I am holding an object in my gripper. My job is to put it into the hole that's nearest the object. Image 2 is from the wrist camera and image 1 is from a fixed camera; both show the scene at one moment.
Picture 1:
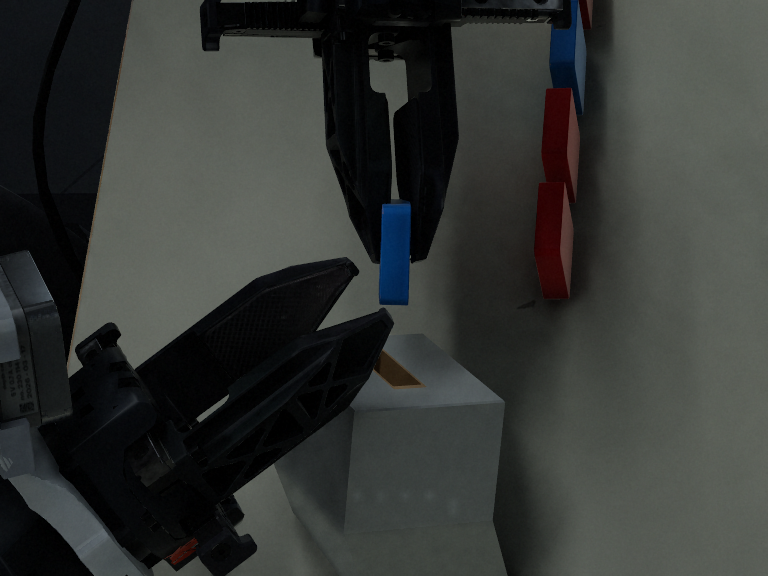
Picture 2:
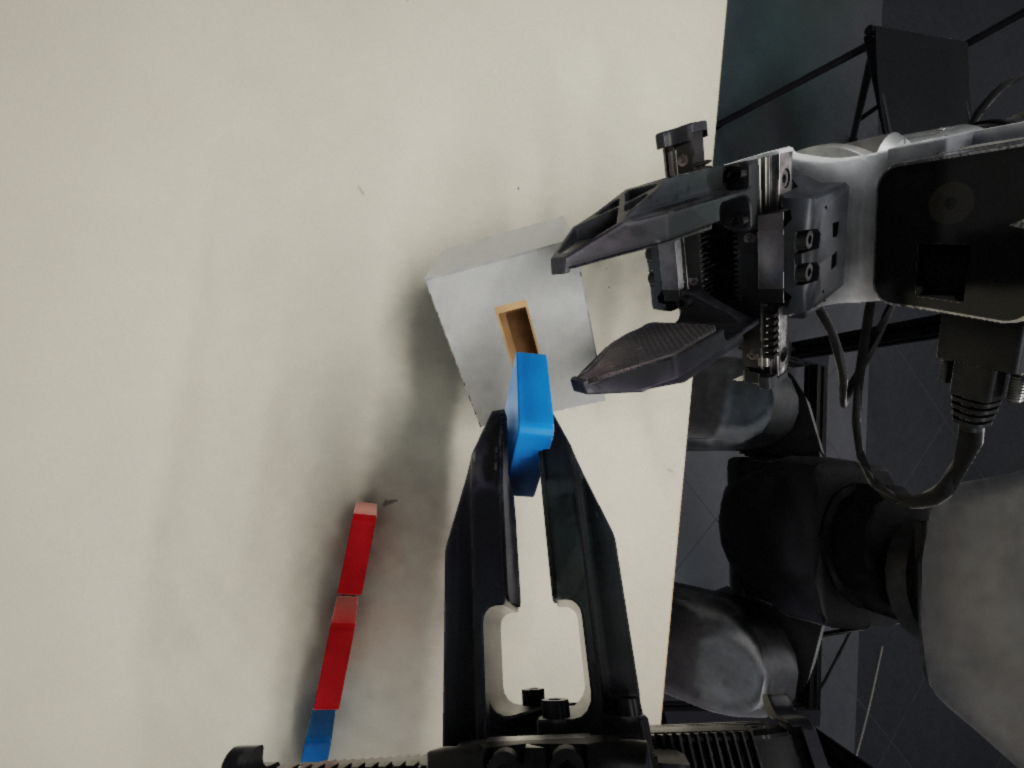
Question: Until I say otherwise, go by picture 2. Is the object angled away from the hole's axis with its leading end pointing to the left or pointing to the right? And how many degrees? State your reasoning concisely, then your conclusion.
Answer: Leading end at (523, 387)
30 mm back along its center line: (526, 461)
If it were straight, that would be at (524, 445)
The difference has a component of 1.9 px to the right
At about 3.65 px/mm, that's 1.9 / 3.65 = 0.5 mm
Its tail end leans asin(0.5 / 30) = 1° that way, so its leading end points to the left
Answer: 1° left
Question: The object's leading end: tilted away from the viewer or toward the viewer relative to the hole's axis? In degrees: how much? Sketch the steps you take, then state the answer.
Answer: If it were straight, the object would be seen about 31° from end-on
It's seen about 44° from end-on
Its tail end leans 44 - 31 = 13° away from the viewer, so its leading end points toward the viewer
Answer: 13° toward
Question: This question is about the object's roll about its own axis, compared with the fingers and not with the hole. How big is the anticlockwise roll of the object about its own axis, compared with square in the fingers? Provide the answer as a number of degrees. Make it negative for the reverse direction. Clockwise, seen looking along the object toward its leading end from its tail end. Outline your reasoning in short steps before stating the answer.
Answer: Across its leading end, its midline runs from (509, 386) to (536, 388)
Square in the fingers, that would run from (509, 388) to (537, 386)
So it's rolled about 14° clockwise
Answer: -14
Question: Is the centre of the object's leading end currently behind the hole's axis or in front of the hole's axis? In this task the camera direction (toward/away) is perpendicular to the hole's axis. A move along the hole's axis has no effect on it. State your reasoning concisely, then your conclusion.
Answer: Picture 2: leading end at (523, 387), hole at (523, 350)
Picture 1: leading end at (393, 300), hole at (387, 367)
Let g be the gap along the axis, d the offset away from picture 2's camera, and s the offset to the right in picture 2
s ≈ -0.4 mm
In picture 2 it looks 12.1 mm out along the axis: 0.45 g + 0.89 d = 12.1
In picture 1 it looks 21.9 mm out along the axis: 0.94 g + 0.33 d - 0.07 s = 21.9
Solving: g = 22.5 mm, d = 2.2 mm
Answer: Behind
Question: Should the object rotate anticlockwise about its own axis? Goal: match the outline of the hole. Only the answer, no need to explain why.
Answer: Yes
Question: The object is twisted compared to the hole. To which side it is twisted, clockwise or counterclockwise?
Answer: Clockwise
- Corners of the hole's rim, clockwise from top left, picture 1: (354, 351), (381, 349), (421, 384), (393, 386)
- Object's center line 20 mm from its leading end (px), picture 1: (395, 239)
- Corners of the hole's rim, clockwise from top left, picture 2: (498, 313), (525, 306), (546, 384), (521, 389)
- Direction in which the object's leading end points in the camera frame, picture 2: [-0.01, -0.69, 0.73]
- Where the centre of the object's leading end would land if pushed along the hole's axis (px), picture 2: (522, 356)
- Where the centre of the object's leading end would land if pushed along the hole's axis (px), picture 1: (387, 365)
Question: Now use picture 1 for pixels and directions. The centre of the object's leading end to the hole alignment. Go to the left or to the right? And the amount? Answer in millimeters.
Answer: 0.1 mm right
